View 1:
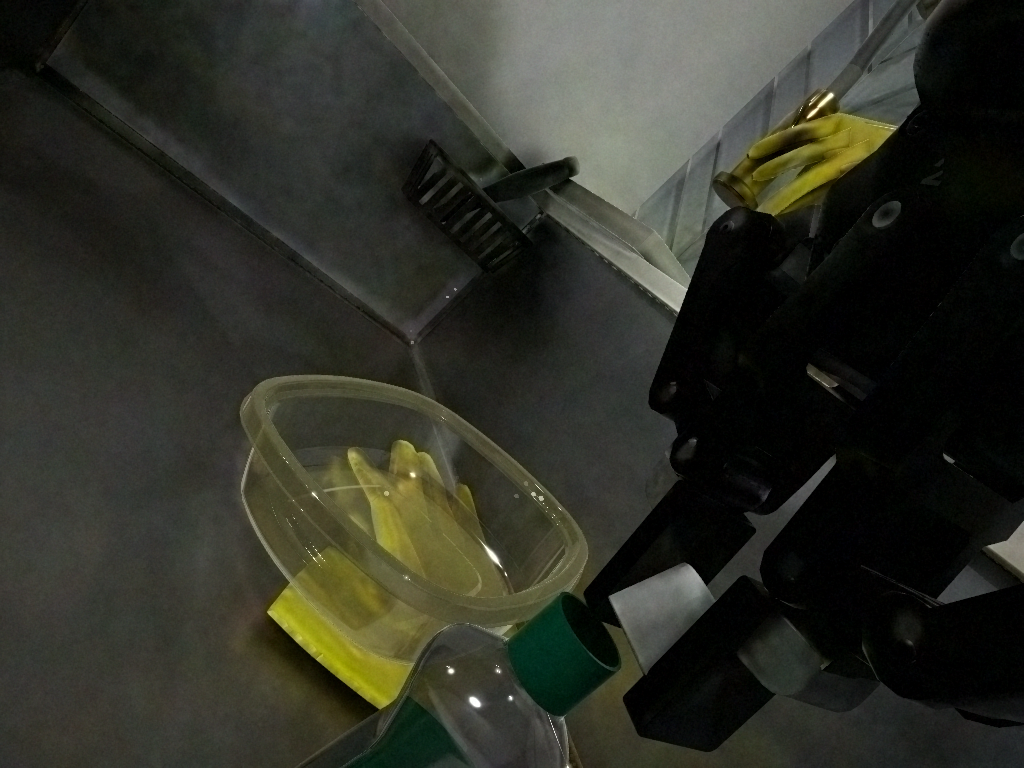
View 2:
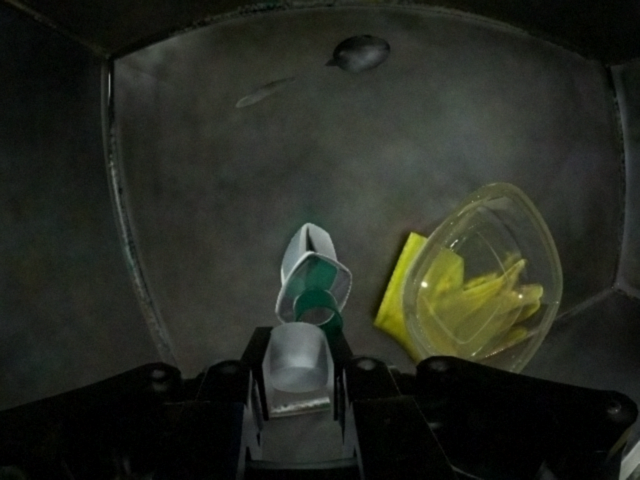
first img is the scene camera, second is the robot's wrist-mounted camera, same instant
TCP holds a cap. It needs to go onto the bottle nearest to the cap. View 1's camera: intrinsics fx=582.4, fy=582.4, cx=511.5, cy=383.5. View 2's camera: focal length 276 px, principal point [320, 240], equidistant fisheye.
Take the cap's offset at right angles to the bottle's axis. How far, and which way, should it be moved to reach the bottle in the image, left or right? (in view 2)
9.5 mm right

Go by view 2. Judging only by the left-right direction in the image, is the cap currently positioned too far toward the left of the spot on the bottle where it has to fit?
Yes

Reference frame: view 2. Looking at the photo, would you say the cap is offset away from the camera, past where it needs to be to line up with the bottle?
Yes

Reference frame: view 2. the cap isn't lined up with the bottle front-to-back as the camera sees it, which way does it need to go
forward, toward the camera

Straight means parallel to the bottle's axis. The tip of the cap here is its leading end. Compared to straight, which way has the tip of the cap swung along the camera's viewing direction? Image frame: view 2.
Toward the camera

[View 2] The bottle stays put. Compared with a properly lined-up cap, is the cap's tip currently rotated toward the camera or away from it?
The tip is rotated 23° toward the camera.
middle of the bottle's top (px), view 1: [590, 629]
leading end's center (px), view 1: [632, 649]
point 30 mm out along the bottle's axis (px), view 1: [690, 543]
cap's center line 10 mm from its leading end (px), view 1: [675, 629]
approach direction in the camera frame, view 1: [-0.70, 0.69, 0.17]
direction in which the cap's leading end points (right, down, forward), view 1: [-0.91, 0.41, -0.02]
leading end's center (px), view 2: [296, 339]
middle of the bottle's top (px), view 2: [318, 326]
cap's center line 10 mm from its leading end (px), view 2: [297, 360]
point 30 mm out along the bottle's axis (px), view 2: [327, 371]
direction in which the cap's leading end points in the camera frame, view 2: [-0.09, -0.58, 0.81]
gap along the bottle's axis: 0.0065 m
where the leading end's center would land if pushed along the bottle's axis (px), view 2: [296, 330]
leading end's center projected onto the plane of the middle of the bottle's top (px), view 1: [609, 668]

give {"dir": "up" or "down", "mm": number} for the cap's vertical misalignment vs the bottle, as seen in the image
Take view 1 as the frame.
{"dir": "down", "mm": 8.5}

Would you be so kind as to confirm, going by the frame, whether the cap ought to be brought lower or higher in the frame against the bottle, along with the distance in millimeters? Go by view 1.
Higher, 8.5 mm

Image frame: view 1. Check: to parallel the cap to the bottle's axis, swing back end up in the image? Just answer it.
yes

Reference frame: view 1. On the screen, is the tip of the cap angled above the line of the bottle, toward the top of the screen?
Yes

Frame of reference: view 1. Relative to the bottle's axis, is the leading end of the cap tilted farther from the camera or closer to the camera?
closer

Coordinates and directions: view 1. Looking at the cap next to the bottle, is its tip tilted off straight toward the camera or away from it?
Its tip is tilted off toward the camera.
